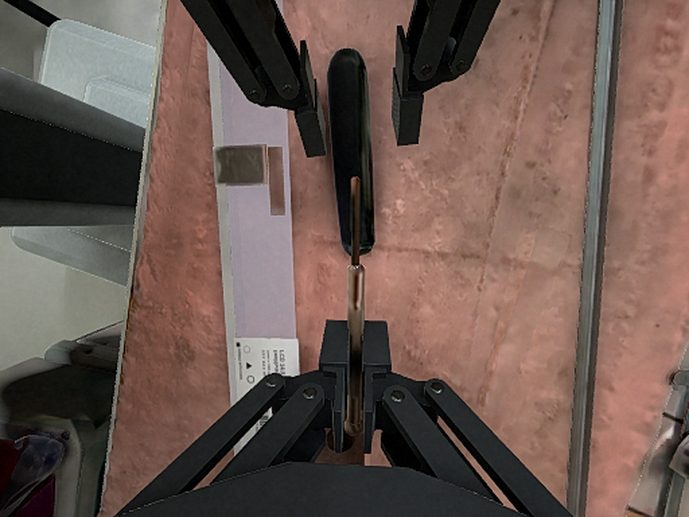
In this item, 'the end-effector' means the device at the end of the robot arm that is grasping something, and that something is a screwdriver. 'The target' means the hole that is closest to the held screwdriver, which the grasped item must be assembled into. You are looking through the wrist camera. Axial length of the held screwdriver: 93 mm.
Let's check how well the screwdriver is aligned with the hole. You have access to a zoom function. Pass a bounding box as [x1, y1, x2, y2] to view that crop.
[280, 340, 420, 480]
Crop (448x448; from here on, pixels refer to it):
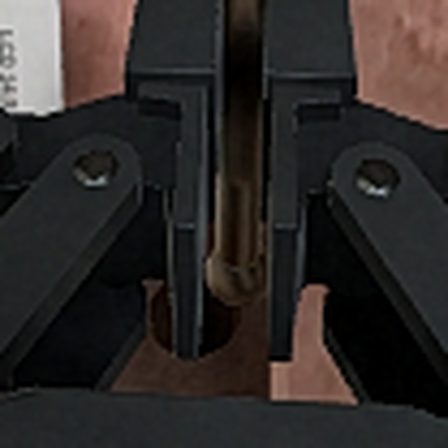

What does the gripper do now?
Swing the screwdriver's back end 4 deg left and 3 deg away from the camera, pivoting on its leading end. Shift the screwdriver 5.9 mm left. Then push it straight in.

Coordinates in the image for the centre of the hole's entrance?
(194,312)

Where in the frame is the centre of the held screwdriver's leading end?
(239,278)

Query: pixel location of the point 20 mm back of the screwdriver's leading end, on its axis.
(240,156)

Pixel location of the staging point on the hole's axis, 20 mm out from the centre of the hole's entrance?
(179,188)

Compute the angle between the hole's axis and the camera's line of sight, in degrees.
38

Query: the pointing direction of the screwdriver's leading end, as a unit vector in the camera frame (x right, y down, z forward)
[0.01, 0.90, 0.43]

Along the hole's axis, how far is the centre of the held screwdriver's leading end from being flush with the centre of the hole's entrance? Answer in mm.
5.7 mm

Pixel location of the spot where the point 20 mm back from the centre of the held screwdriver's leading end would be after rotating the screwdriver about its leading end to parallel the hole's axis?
(227,149)

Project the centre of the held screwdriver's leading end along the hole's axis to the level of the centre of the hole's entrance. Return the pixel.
(242,313)

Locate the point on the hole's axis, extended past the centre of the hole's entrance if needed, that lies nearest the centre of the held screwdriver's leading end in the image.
(190,278)
